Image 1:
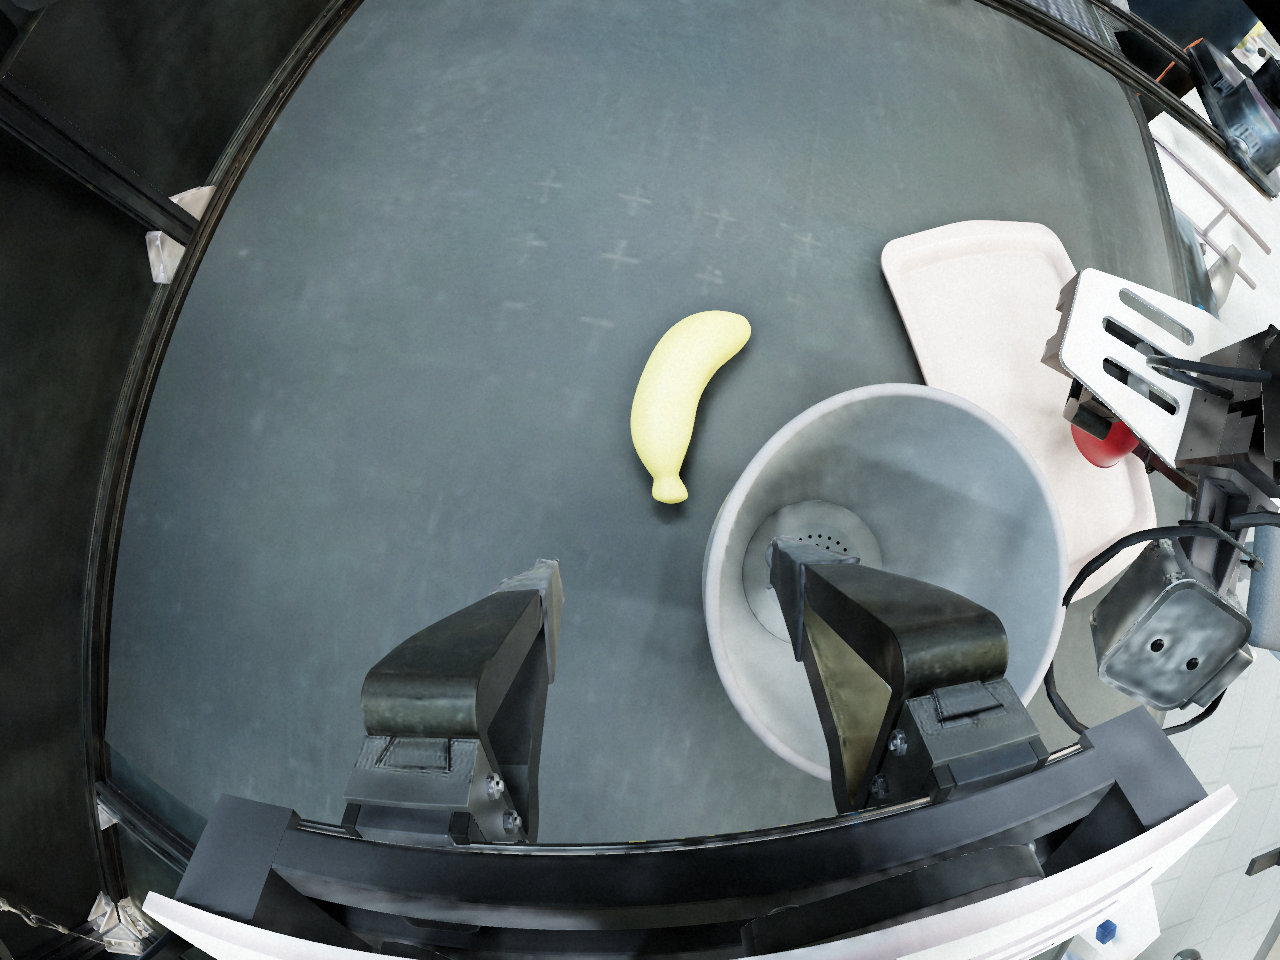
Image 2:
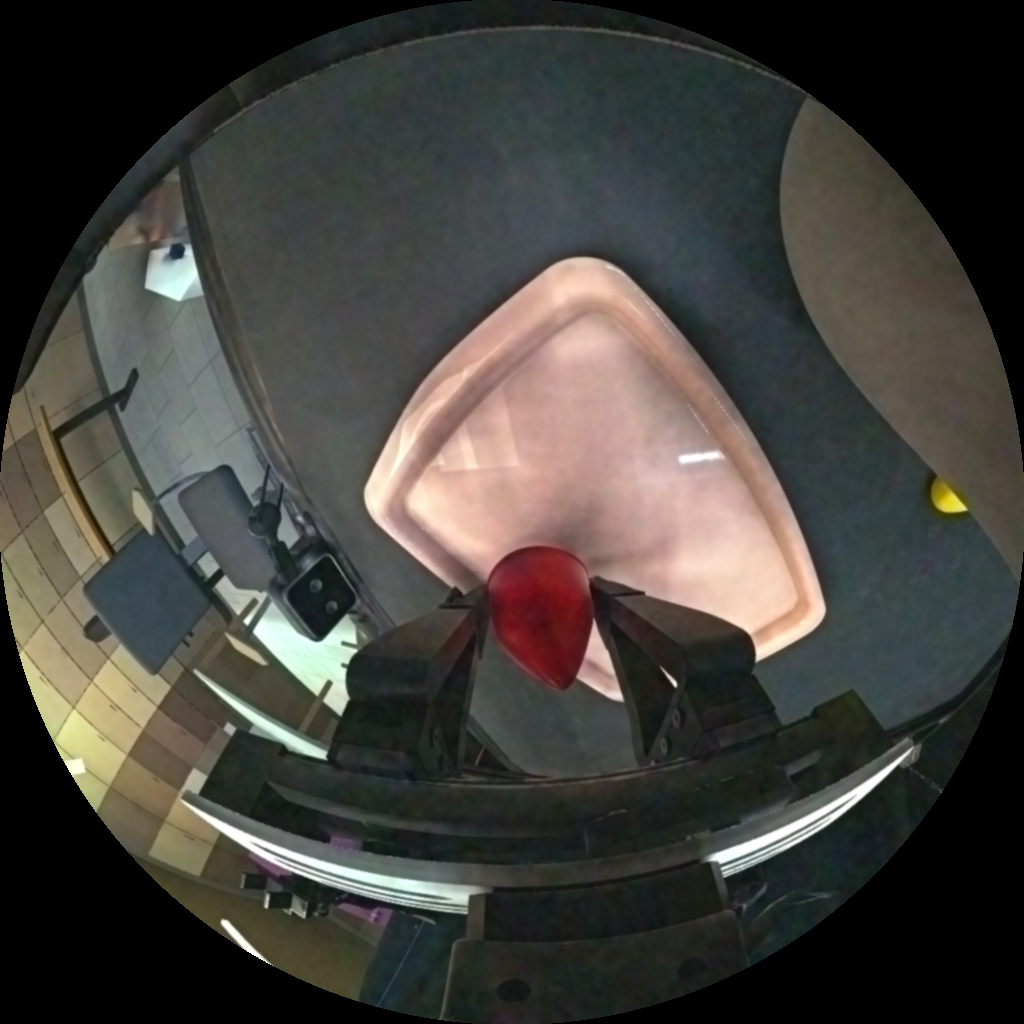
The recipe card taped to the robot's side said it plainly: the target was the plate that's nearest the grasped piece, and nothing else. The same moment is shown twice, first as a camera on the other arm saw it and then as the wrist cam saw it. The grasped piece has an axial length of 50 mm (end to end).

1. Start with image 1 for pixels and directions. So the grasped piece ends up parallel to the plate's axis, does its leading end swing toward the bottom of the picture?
No
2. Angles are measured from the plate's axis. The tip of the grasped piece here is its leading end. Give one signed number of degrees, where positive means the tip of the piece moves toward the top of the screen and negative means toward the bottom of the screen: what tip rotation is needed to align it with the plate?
10
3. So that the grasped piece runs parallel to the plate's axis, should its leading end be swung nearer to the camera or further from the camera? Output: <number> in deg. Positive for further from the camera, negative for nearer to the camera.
-11
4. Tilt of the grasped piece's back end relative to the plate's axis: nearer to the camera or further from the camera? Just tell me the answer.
Nearer
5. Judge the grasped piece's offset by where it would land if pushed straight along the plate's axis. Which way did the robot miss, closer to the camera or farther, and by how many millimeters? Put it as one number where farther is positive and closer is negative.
+22 mm
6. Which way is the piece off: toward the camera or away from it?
Away from the camera, 22 mm.
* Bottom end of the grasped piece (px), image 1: (1097, 431)
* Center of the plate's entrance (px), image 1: (1046, 397)
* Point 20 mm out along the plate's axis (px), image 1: (1068, 388)
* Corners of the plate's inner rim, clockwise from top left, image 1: (884, 251), (1054, 229), (1157, 529), (1003, 615)
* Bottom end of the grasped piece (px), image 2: (539, 583)
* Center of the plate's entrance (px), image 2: (622, 579)
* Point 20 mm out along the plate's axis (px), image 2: (622, 614)
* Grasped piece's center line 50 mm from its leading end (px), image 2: (551, 691)
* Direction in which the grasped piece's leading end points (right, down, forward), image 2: [-0.02, -0.55, 0.83]
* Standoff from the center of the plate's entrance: 0.012 m
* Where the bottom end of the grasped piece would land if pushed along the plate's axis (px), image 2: (544, 564)
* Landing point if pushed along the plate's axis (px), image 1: (1084, 435)
